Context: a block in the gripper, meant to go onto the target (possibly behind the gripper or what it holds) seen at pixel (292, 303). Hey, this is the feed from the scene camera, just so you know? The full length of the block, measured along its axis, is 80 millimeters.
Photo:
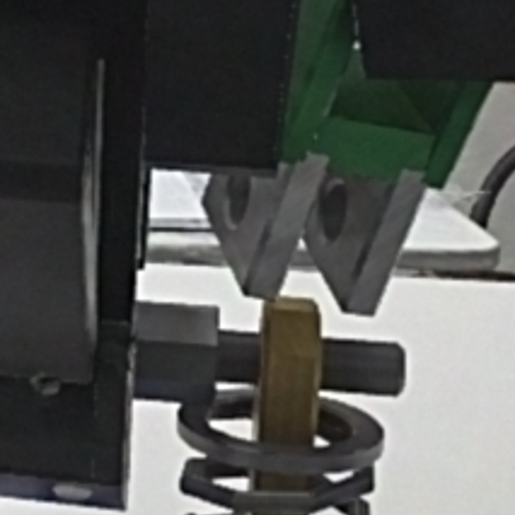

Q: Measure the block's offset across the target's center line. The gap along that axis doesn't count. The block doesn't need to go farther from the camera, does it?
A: Yes, it does.
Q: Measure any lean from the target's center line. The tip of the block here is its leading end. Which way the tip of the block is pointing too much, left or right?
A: It points too much to the left.
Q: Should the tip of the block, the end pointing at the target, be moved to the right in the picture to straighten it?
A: Yes
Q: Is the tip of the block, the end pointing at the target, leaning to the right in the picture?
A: No
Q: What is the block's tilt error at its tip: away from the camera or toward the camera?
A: The tip is off by 13° away from the camera.
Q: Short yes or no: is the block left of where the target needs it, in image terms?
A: Yes
